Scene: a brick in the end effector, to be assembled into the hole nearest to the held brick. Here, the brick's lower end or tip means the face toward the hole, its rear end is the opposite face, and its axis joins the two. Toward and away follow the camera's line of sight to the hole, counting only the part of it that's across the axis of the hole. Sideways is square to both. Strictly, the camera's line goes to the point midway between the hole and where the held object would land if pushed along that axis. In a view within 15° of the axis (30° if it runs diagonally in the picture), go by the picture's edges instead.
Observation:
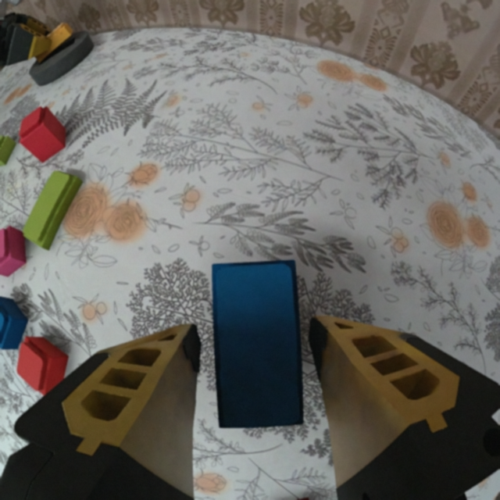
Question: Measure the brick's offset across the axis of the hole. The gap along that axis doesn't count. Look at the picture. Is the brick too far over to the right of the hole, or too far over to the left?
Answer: right

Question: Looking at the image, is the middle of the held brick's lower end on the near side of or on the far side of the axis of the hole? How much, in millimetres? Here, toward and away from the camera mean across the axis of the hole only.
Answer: Unclear from this view: probably between 12.0 mm to the near side and 17.0 mm to the far side. A closer look or another angle would help.
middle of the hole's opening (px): (57, 50)
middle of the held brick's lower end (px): (56, 46)
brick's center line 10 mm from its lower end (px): (52, 42)
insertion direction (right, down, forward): [0.02, 0.27, 0.96]
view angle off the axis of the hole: 75°
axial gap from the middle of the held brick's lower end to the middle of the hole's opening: 7.3 mm
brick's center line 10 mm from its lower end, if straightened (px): (53, 41)
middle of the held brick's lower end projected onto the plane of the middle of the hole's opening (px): (58, 49)
